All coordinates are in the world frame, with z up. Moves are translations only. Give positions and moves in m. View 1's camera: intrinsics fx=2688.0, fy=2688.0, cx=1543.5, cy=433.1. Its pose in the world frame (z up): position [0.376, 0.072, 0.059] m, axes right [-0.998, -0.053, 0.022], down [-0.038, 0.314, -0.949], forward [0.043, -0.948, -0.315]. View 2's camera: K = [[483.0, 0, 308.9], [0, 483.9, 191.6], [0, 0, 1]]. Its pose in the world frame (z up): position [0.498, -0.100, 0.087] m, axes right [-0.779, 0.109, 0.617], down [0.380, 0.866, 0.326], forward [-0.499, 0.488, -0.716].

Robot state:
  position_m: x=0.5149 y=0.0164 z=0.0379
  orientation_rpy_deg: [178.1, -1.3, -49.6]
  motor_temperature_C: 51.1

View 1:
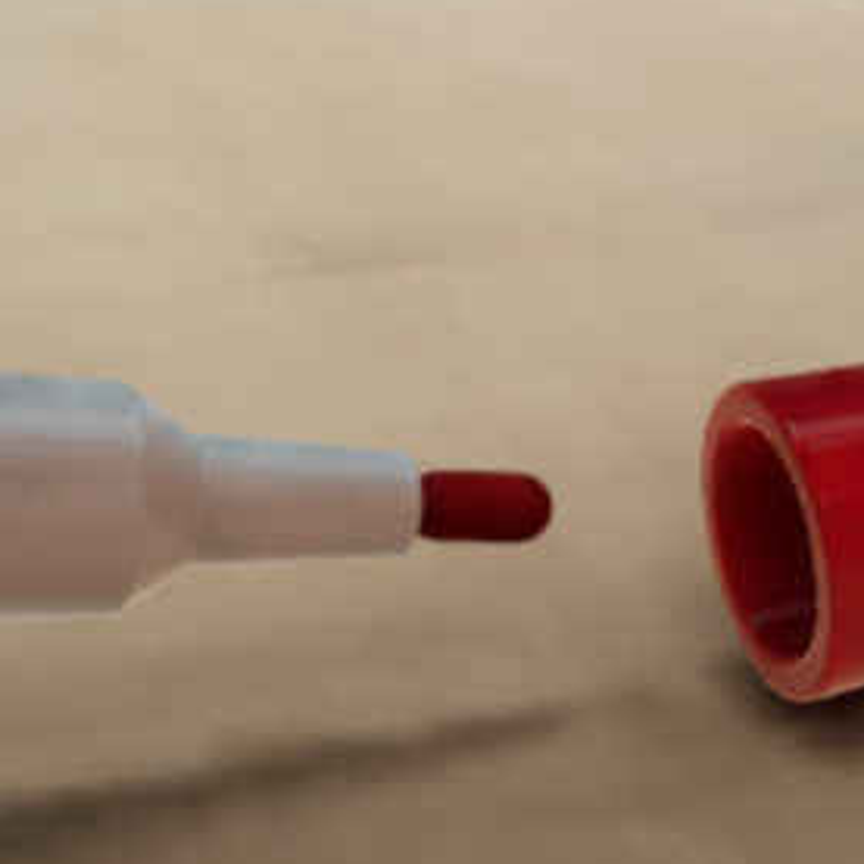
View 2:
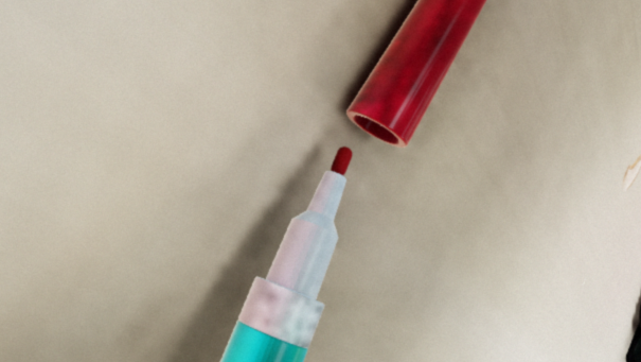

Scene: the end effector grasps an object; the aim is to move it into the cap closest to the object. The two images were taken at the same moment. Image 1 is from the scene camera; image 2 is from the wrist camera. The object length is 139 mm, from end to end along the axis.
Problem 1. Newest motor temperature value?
51.1 C

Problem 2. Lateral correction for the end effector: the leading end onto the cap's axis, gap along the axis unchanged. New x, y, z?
x=0.5103 y=0.0216 z=0.0362
